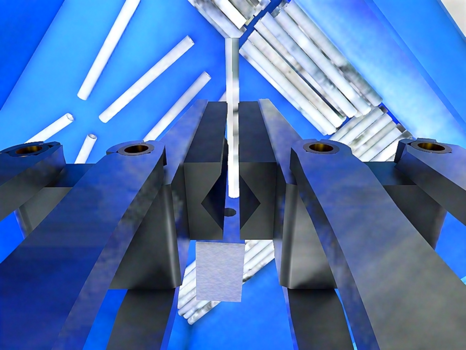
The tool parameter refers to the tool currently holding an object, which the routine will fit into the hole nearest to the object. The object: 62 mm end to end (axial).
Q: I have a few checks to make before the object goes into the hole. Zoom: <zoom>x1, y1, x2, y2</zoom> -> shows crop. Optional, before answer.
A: <zoom>190, 130, 290, 230</zoom>
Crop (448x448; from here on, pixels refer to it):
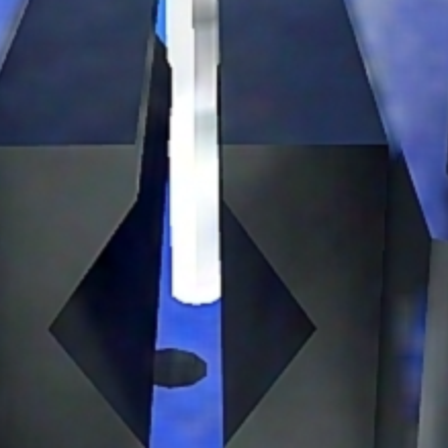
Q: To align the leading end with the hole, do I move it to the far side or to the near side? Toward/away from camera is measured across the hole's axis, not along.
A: Near side
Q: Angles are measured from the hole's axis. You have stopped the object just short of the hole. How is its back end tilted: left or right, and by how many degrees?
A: Left, 3°
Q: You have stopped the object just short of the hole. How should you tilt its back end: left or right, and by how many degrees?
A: Right, 3°
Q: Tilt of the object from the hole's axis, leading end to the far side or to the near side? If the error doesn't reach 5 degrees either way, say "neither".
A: neither
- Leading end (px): [197, 291]
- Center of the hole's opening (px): [170, 367]
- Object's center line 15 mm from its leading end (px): [195, 148]
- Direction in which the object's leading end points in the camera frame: [0.02, 0.90, 0.43]
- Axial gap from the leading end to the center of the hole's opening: 7.3 mm
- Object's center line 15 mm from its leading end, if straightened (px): [205, 149]
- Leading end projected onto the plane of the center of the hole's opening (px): [194, 355]
